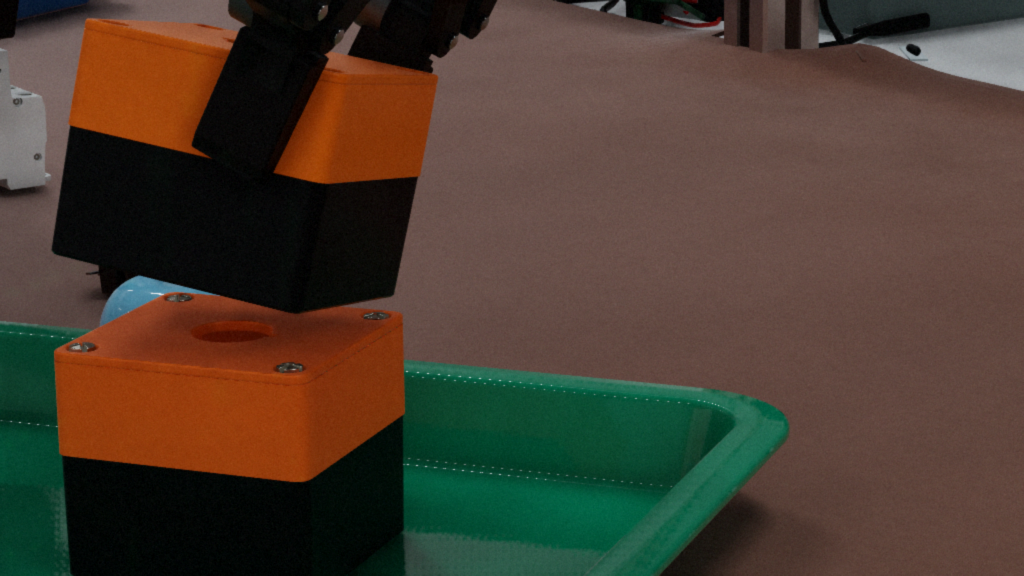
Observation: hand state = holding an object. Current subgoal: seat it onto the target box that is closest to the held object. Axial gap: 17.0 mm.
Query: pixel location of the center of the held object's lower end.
(226, 275)

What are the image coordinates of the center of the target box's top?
(231, 331)

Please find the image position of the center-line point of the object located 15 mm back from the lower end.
(235, 223)

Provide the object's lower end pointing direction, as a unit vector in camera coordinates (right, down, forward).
[-0.19, 0.97, 0.14]

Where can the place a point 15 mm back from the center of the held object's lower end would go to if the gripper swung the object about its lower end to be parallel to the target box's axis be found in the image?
(224, 223)

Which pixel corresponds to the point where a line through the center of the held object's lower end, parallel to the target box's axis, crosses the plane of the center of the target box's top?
(228, 333)

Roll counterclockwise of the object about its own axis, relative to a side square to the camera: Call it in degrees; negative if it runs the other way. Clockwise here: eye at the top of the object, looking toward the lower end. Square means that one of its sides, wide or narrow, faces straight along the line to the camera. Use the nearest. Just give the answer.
-24

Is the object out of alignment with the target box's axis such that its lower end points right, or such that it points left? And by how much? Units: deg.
left, 12°

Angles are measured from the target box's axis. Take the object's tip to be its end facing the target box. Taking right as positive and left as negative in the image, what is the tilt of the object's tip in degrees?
-12°

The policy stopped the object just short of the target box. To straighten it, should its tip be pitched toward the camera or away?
Its tip should be pitched away from the camera.

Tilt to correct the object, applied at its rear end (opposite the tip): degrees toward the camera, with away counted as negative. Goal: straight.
5°

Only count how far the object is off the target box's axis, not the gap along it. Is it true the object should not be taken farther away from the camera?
No

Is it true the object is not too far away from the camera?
Yes
